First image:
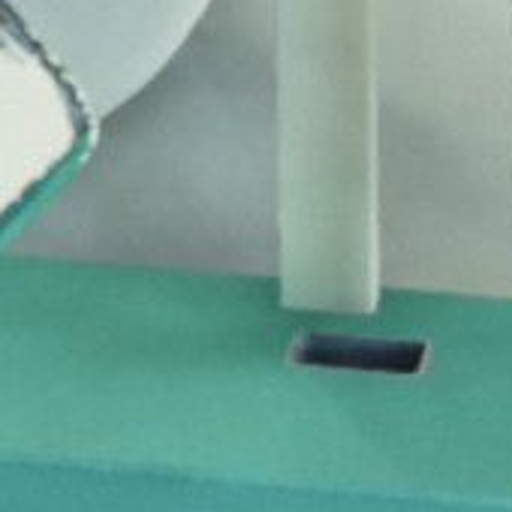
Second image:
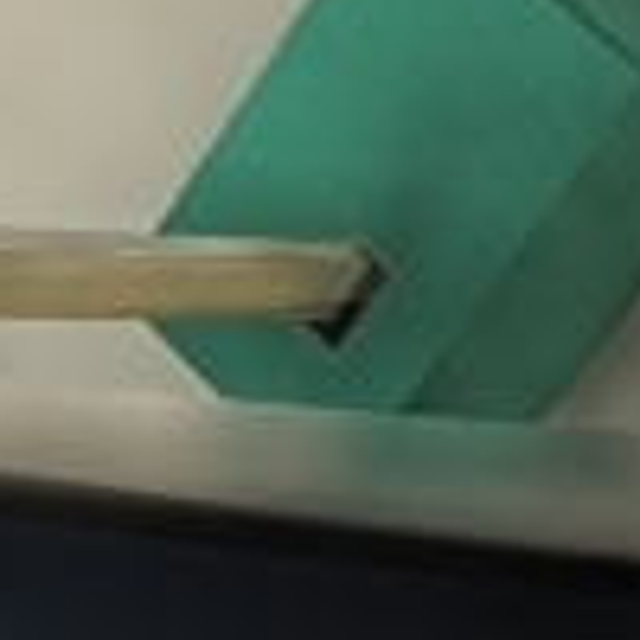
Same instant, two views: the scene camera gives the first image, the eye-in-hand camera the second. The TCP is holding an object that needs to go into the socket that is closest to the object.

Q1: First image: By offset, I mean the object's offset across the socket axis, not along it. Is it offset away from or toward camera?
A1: Away
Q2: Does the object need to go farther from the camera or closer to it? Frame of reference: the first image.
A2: Closer to the camera, by 0.8 mm.
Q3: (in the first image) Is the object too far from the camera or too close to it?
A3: Too far from the camera, by 0.8 mm.
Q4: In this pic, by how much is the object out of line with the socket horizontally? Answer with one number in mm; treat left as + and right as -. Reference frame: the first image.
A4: +2.4 mm
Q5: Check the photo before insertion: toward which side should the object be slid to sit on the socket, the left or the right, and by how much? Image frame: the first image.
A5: The right, 2.4 mm
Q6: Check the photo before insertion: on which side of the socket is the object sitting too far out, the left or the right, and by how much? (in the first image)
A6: The left, 2.4 mm
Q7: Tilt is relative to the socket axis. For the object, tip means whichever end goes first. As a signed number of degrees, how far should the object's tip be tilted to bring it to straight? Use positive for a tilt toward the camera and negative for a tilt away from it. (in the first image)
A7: +6°
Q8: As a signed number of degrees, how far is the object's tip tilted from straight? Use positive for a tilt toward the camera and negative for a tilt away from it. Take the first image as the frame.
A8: -6°
